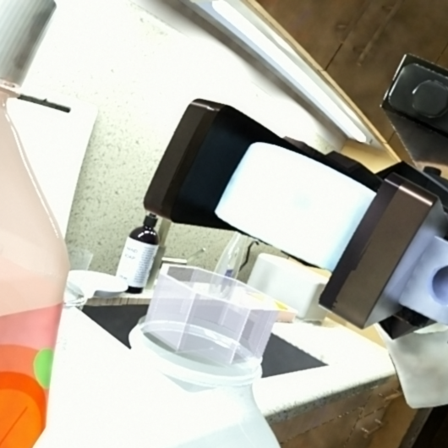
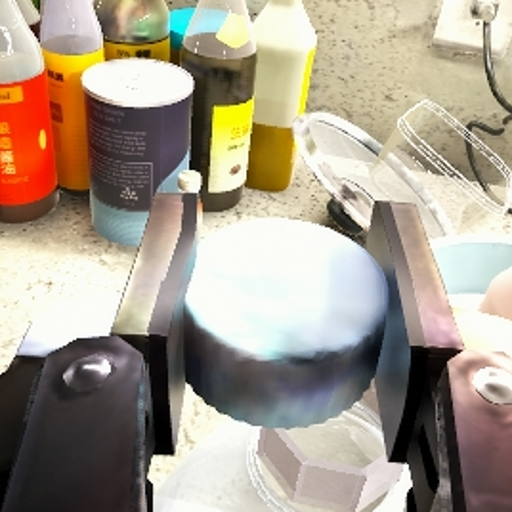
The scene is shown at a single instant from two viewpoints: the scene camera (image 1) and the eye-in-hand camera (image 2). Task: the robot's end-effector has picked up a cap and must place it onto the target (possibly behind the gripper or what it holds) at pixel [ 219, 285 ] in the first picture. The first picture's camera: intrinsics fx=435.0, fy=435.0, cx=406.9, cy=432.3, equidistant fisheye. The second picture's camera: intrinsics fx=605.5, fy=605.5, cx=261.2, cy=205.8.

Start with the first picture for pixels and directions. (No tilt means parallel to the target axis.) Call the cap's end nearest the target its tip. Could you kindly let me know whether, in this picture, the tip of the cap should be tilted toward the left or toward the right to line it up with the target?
The tip should be tilted toward the right.

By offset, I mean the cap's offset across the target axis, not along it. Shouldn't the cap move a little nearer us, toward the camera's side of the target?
No

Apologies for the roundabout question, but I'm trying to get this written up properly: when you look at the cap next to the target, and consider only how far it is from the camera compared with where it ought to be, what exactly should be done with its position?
Move it farther from the camera

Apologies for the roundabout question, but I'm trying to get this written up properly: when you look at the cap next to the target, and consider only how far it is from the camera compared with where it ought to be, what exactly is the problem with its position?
It's too close to the camera

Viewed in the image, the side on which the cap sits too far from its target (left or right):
Right

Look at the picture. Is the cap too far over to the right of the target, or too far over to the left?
right
